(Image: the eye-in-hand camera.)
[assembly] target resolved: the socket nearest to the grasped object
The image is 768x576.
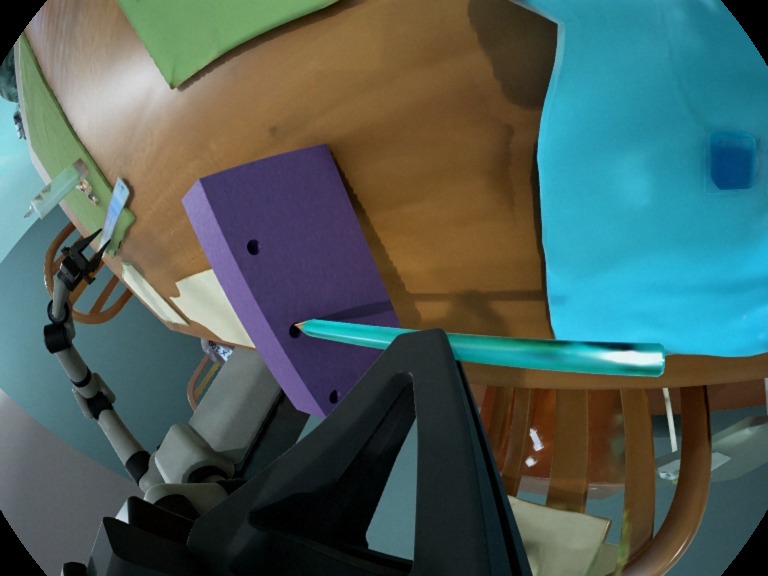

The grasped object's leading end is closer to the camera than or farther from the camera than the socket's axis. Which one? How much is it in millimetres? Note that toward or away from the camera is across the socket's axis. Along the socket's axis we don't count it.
Closer, 2 mm
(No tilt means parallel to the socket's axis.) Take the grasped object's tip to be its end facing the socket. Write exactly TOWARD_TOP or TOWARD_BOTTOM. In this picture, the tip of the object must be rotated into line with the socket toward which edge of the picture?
TOWARD_BOTTOM
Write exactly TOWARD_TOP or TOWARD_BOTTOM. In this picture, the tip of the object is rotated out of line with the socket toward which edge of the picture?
TOWARD_TOP
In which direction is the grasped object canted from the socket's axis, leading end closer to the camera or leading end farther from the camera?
Farther
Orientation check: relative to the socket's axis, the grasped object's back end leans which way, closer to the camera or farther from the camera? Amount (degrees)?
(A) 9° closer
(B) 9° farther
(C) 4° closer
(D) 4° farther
C
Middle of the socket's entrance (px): [296, 330]
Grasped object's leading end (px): [294, 324]
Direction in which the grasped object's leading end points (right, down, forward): [-0.74, 0.01, 0.68]
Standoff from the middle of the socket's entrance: 1 mm
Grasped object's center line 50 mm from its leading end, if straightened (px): [380, 324]
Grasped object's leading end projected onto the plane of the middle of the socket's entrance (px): [293, 324]
